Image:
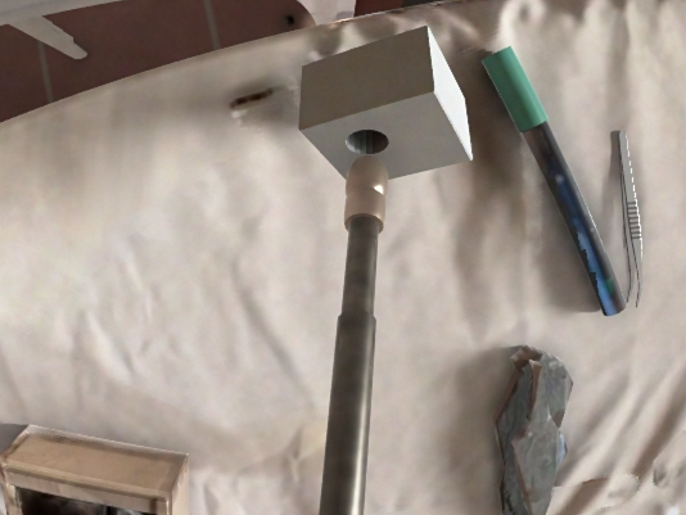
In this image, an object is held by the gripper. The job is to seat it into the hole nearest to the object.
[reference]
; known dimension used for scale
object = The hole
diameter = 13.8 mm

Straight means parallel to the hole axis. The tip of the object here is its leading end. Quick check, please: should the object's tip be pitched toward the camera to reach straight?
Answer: Yes
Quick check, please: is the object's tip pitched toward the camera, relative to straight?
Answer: No
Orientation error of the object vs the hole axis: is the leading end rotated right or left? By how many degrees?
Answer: 4 degrees right
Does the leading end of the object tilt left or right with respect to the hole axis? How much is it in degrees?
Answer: 4 degrees right
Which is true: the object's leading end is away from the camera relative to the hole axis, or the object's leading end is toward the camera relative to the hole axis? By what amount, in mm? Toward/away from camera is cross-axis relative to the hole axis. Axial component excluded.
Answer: 3.0 mm away
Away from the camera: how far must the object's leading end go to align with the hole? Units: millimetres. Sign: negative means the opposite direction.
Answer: -3.0
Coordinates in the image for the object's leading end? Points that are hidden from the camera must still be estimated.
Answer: (368, 164)
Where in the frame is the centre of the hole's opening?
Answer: (367, 142)
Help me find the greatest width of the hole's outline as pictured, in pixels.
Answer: 43
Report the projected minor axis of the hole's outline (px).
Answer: 25
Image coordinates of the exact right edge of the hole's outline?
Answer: (388, 142)
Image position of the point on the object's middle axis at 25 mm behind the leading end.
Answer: (364, 224)
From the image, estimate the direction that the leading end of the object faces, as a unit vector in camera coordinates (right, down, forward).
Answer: [0.08, -0.84, 0.53]
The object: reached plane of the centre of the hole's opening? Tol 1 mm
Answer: no
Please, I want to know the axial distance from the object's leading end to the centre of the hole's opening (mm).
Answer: 6.6
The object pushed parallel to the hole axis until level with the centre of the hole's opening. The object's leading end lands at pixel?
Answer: (368, 147)
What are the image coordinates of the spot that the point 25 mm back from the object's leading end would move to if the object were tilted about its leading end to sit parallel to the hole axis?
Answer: (369, 232)
